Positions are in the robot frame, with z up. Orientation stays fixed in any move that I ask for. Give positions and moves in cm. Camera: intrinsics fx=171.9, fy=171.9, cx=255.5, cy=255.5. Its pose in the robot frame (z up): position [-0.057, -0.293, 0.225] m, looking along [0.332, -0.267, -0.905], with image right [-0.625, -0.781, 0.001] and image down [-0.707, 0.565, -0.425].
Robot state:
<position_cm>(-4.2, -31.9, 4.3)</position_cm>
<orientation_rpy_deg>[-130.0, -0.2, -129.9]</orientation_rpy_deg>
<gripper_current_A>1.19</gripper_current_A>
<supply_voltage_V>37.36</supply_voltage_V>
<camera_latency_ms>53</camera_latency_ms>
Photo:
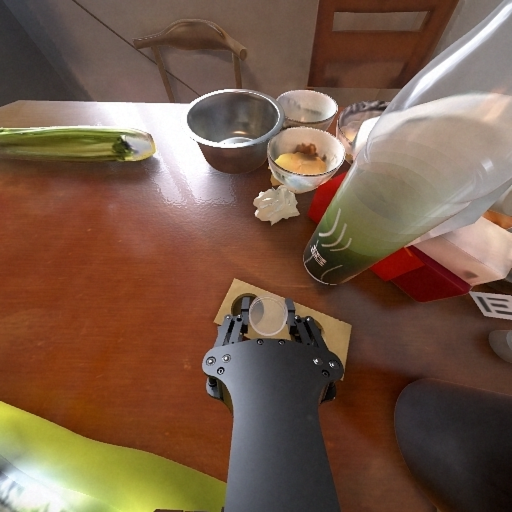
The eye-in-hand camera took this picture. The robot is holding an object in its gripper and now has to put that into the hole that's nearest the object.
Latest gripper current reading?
1.19 A

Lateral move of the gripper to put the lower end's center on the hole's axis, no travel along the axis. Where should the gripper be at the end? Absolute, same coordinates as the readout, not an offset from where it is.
(-2.1, -30.9, 4.3)

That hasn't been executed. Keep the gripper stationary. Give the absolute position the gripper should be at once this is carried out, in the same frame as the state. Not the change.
(-4.2, -31.9, 4.3)
